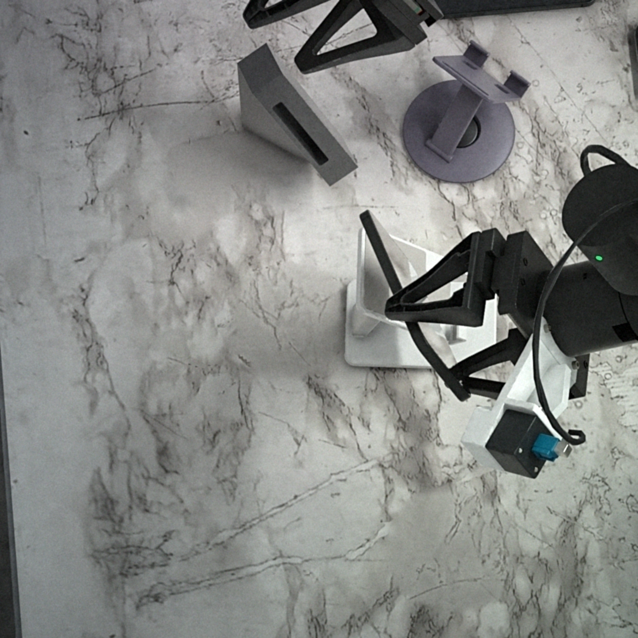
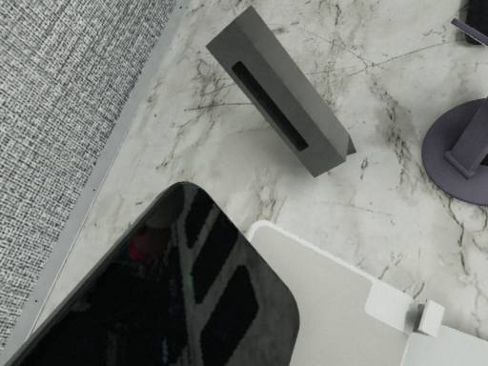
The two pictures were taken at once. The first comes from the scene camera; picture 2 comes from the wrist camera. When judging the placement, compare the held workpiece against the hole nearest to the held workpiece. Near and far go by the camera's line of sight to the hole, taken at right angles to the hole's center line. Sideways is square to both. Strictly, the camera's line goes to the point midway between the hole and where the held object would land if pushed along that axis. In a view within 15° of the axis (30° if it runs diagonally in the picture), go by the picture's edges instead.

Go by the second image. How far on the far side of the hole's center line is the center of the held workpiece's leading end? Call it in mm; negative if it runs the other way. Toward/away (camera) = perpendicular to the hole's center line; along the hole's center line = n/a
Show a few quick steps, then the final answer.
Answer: The second image: leading end at (243, 244), hole at (271, 108)
The first image: leading end at (384, 237), hole at (300, 134)
Let g be the gap along the axis, d the offset away from the second image's camera, and s the offset to the right in the second image
s ≈ 14.4 mm
In the second image it looks 48.6 mm out along the axis: 0.46 g + 0.89 d - 0.05 s = 48.6
In the first image it looks 88.6 mm out along the axis: 0.66 g + 0.47 d + 0.59 s = 88.6
Solving: g = 129.6 mm, d = -11.6 mm
So: -11.6
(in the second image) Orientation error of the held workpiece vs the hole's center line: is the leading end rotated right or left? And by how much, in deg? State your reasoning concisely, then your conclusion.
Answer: Leading end at (243, 244)
30 mm back along its center line: (211, 307)
If it were straight, that would be at (218, 310)
The difference has a component of 7.6 px left
At about 3.21 px/mm, that's 7.6 / 3.21 = 2.4 mm
Its tail end leans asin(2.4 / 30) = 5° that way, so its leading end points right
So: 5° right
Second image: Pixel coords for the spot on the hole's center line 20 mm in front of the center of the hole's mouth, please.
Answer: (264, 122)
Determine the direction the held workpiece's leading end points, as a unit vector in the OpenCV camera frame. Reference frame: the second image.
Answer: [0.34, -0.53, 0.77]
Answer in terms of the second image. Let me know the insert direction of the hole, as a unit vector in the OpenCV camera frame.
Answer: [0.27, -0.57, 0.78]
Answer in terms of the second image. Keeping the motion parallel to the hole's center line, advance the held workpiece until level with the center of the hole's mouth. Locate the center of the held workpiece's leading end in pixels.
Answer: (299, 101)
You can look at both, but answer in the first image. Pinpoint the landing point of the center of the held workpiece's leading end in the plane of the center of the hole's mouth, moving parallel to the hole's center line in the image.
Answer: (325, 125)
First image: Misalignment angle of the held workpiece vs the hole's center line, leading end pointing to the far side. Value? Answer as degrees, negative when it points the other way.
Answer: 3
